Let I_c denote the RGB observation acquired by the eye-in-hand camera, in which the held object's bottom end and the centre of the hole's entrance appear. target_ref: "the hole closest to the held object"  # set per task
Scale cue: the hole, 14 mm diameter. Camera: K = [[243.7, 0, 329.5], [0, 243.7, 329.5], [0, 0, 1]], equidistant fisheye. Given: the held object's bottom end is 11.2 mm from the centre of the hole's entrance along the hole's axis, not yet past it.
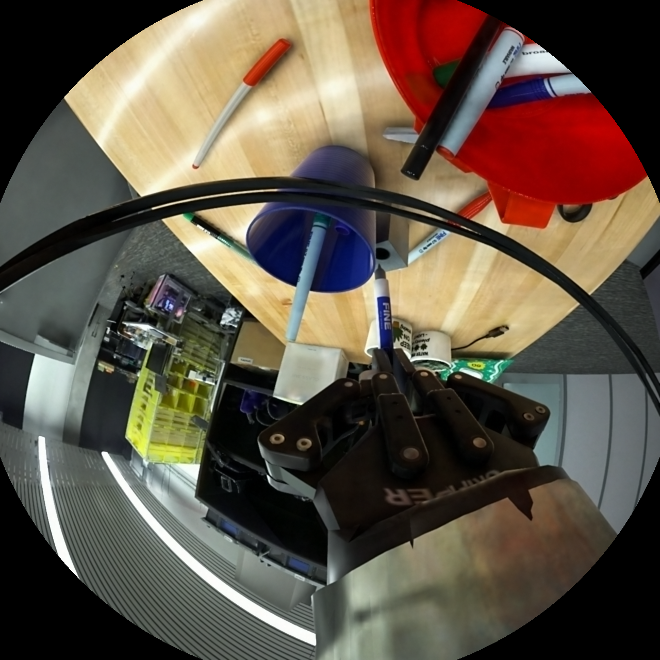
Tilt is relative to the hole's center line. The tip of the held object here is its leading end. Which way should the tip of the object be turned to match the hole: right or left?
Right
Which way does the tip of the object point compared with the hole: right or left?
Left
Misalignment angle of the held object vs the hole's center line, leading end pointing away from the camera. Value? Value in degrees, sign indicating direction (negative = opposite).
-11
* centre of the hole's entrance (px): (380,253)
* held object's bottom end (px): (379,263)
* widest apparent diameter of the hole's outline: 17 px
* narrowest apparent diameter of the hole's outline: 11 px
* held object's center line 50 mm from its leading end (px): (384,327)
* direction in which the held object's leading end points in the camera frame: [-0.02, -0.98, 0.20]
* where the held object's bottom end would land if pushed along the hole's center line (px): (380,253)
